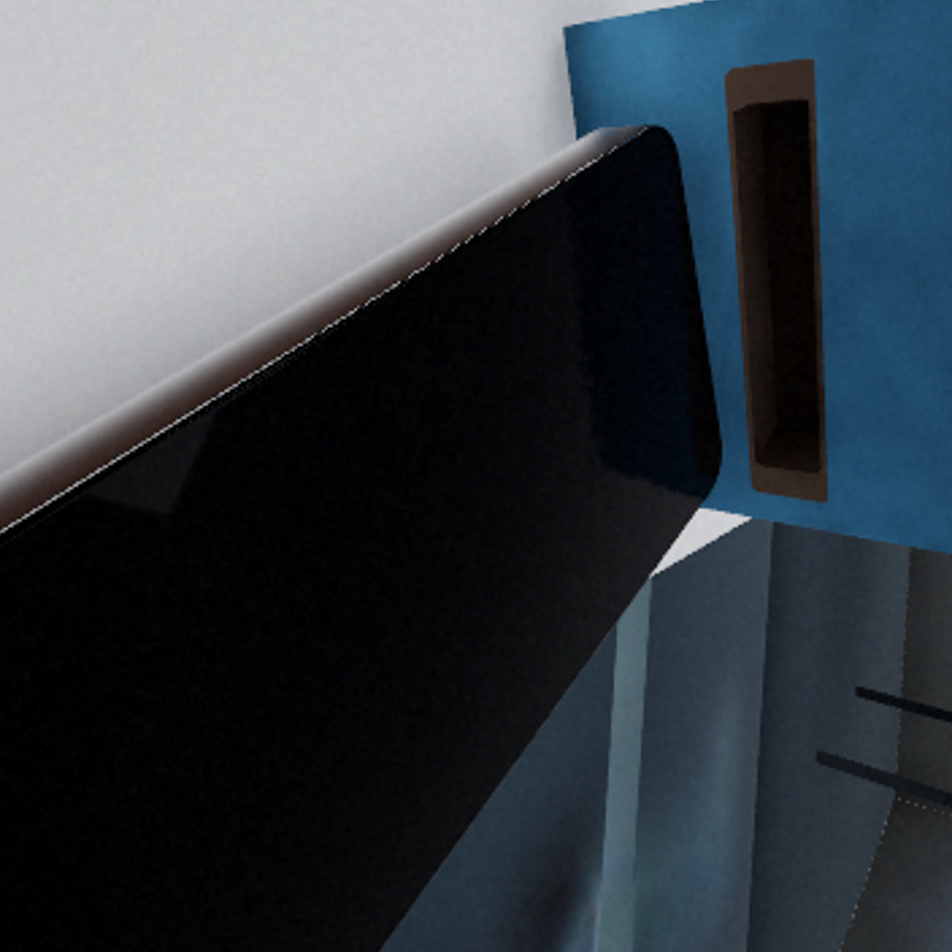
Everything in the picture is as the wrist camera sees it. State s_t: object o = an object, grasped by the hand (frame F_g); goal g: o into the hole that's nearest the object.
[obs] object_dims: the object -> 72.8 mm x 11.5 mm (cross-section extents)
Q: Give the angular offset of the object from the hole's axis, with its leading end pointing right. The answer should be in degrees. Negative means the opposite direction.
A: +5
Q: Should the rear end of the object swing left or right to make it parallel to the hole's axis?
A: Right
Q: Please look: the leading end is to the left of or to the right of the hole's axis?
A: Left
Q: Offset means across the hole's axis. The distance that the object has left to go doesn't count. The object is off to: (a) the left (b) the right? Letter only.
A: a
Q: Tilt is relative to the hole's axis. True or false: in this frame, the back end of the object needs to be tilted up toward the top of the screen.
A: True
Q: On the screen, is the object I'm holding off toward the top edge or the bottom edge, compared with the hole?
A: top
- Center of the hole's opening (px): x=779, y=300
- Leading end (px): x=675, y=308
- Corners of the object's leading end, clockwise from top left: x=617, y=134, x=676, y=130, x=725, y=459, x=674, y=448
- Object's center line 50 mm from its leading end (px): x=516, y=463
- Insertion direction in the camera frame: [0.53, -0.35, 0.77]
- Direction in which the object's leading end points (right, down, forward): [0.59, -0.47, 0.65]
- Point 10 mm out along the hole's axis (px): x=764, y=317
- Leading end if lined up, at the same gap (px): x=752, y=330
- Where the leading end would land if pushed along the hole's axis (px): x=706, y=281
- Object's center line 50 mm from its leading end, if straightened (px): x=537, y=426
